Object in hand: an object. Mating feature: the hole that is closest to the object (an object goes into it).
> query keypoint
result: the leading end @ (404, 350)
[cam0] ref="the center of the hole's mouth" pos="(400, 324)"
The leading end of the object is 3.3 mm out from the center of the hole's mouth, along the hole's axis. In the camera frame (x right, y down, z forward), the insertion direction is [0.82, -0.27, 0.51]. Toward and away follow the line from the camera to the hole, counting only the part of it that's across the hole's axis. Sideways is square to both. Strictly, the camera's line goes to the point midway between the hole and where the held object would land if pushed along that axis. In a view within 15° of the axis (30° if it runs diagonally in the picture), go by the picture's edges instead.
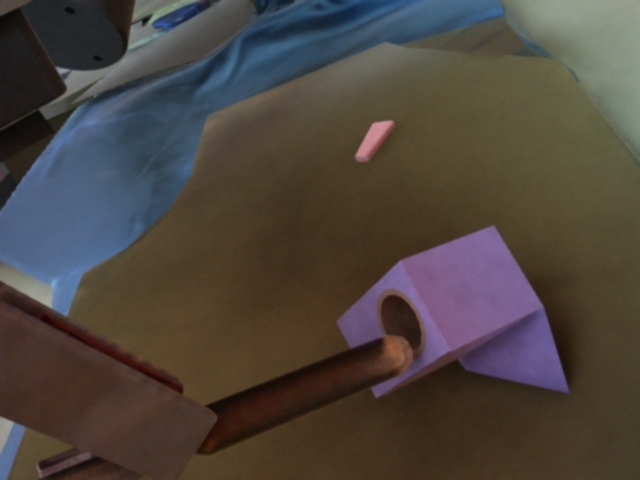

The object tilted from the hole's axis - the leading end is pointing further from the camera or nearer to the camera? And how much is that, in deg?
nearer, 4°
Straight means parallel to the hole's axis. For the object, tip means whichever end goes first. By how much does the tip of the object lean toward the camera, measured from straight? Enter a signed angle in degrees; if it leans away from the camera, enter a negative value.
4°
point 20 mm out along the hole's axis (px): (343, 348)
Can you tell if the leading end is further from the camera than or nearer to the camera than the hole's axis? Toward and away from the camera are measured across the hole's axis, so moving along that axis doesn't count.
nearer
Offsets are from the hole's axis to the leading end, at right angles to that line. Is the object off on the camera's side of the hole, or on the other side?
the camera's side
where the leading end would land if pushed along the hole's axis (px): (413, 345)
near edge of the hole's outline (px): (416, 316)
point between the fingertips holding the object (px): (173, 427)
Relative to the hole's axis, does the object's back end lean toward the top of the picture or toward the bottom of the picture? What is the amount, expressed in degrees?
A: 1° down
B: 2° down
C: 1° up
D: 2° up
D
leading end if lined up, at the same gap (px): (391, 327)
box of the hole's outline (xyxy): [380, 294, 421, 353]
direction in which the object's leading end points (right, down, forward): [0.86, -0.26, 0.44]
